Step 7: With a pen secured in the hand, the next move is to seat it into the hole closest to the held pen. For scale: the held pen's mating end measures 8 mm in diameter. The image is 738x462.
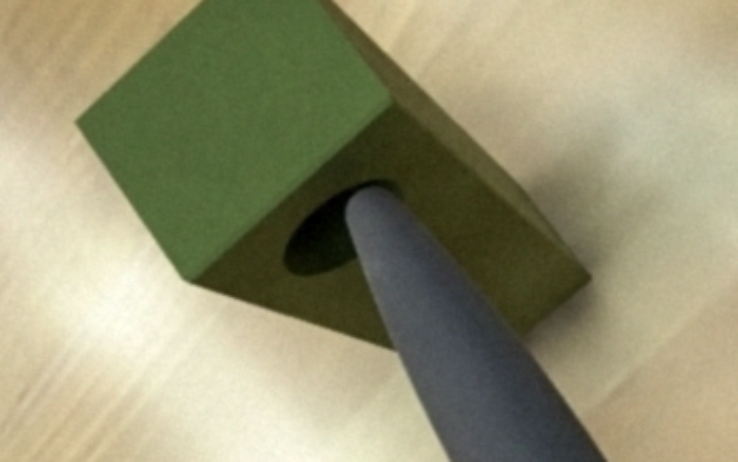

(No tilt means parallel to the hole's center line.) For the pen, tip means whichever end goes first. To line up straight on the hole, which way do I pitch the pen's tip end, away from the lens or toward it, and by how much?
Toward the lens, 16°
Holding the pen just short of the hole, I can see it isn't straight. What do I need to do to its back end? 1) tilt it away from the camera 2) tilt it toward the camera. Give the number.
1
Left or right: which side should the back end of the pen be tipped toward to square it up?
Right
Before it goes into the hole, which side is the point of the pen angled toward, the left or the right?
It's angled toward the right.
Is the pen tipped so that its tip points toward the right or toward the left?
Its tip points toward the right.
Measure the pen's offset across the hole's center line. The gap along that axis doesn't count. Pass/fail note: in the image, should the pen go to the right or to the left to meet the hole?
To the left
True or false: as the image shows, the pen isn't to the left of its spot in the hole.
True
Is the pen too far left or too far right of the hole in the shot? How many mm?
Right, 2.9 mm
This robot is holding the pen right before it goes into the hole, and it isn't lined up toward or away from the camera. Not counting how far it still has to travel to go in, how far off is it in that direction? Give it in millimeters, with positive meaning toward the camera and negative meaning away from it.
+7.4 mm
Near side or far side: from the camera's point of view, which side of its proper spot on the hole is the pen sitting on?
Near side
